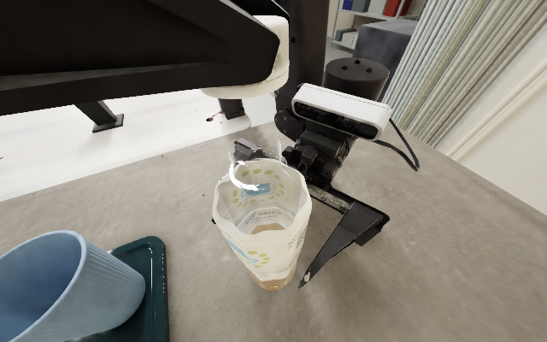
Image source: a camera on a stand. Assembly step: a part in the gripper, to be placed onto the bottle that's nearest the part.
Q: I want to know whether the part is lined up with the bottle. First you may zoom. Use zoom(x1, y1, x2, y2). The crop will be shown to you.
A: zoom(170, 20, 340, 190)
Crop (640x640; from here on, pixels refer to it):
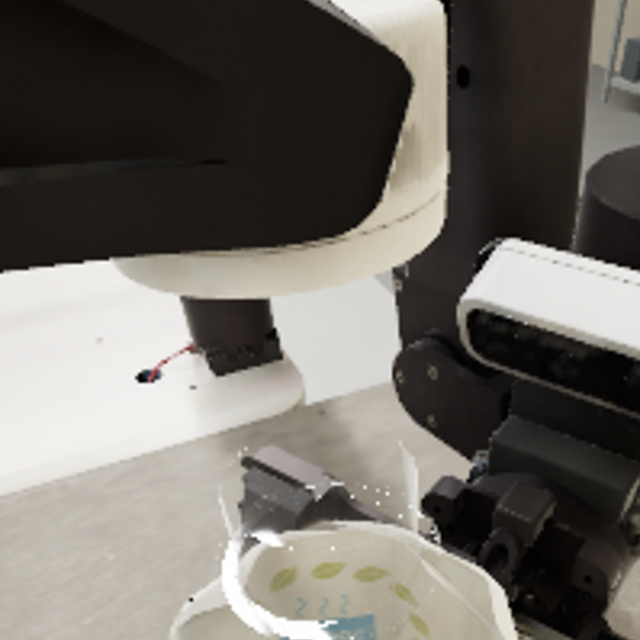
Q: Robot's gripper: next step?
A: Swing the part's top 3 degrees towards the camera, pivoting on its leading end. Then slide it straight on.
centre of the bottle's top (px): [319, 479]
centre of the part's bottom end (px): [279, 227]
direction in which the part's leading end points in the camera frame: [0.06, 0.69, 0.72]
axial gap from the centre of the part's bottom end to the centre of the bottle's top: 29.3 mm
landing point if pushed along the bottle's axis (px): [314, 475]
